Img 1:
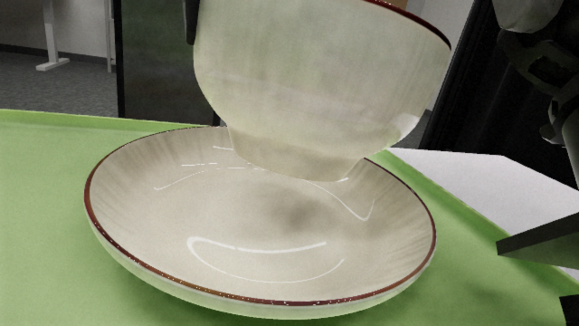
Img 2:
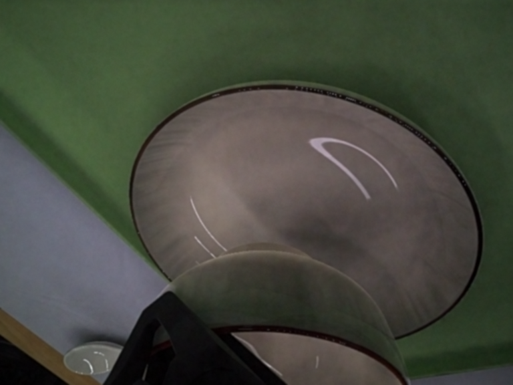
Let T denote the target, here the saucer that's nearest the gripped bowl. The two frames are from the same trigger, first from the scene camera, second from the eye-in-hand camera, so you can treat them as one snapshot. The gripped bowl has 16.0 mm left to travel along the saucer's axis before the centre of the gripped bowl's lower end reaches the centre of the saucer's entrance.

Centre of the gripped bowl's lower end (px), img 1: [288, 162]
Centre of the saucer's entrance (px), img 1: [271, 176]
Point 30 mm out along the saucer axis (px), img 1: [280, 126]
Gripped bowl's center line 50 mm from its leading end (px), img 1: [313, 63]
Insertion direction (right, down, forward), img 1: [-0.17, 0.91, 0.38]
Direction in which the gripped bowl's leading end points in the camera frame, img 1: [-0.24, 0.95, 0.22]
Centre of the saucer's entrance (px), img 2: [291, 245]
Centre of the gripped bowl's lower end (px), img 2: [266, 280]
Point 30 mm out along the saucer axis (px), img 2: [279, 291]
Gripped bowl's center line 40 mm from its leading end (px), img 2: [261, 351]
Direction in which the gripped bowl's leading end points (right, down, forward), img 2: [0.06, -0.65, 0.76]
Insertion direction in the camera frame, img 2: [0.24, -0.63, 0.74]
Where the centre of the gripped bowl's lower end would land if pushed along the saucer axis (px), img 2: [273, 257]
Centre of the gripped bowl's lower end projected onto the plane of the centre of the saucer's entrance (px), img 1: [283, 189]

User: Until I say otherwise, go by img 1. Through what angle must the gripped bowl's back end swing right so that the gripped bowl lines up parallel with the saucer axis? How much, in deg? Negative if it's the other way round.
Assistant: -4

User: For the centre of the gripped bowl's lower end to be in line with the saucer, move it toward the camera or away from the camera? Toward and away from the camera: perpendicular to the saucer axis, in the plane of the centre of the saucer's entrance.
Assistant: Away

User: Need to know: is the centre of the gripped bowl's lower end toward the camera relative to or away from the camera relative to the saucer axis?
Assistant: Toward

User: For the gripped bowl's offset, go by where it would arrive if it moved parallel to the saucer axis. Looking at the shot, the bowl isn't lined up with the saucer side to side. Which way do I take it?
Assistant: Left

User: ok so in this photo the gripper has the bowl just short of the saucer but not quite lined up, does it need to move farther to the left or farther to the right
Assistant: farther to the left

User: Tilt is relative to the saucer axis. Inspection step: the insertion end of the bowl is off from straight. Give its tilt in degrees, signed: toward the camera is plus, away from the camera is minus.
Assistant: 10°

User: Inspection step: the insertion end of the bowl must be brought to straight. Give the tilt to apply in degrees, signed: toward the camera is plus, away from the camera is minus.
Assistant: -10°

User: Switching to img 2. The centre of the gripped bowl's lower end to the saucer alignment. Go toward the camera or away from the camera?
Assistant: Toward
